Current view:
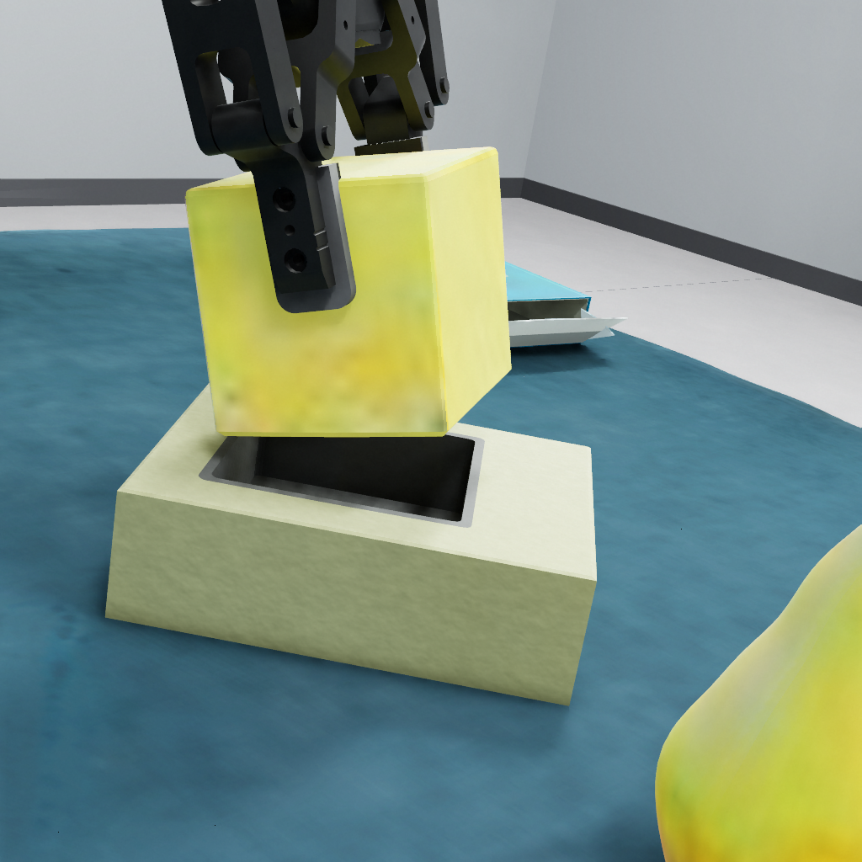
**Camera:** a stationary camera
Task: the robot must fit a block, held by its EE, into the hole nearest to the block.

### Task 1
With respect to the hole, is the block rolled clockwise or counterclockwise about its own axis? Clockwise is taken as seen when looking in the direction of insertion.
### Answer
Clockwise
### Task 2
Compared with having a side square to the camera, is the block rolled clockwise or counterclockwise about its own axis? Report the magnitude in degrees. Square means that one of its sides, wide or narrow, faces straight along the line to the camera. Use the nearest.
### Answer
22° clockwise
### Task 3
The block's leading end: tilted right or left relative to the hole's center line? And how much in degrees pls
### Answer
15° right
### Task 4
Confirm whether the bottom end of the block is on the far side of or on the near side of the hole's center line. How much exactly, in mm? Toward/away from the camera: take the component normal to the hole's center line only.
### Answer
1 mm to the near side
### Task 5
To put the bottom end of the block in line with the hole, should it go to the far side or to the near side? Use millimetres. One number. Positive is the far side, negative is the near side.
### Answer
1
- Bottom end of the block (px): (371, 404)
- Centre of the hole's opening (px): (353, 456)
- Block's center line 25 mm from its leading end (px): (362, 323)
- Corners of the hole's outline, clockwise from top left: (262, 400), (476, 440), (460, 523), (209, 476)
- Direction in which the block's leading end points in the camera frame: [0.09, 0.96, 0.27]
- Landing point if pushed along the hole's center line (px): (362, 459)
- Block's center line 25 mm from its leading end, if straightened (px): (383, 324)
